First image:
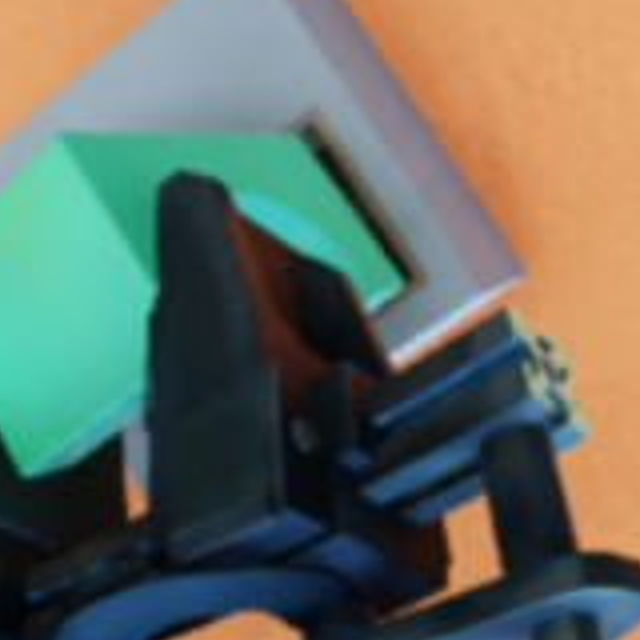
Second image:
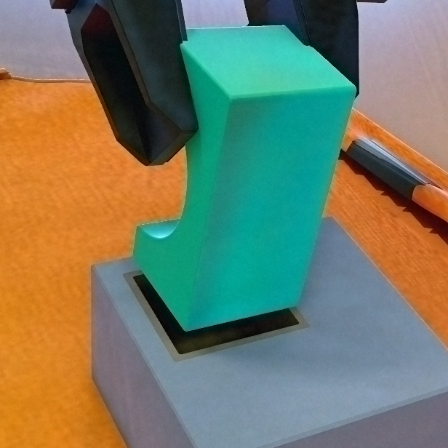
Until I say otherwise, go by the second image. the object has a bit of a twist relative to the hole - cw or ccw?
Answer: ccw
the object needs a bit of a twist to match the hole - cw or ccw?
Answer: cw
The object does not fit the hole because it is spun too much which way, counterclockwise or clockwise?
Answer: counterclockwise
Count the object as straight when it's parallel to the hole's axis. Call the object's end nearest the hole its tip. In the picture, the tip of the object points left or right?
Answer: left
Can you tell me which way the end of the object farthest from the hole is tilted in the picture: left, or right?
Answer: Right
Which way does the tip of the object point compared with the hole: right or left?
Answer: Left
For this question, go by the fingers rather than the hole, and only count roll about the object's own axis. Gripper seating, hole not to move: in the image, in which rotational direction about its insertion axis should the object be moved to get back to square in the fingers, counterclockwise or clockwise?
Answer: Clockwise
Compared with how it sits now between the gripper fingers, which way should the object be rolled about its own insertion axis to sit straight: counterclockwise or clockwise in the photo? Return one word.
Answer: clockwise
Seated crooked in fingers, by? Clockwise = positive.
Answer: -6°
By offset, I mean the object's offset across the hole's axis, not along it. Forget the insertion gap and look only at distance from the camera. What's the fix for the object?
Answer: Move it toward the camera.
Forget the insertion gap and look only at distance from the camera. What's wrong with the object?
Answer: Too far from the camera.
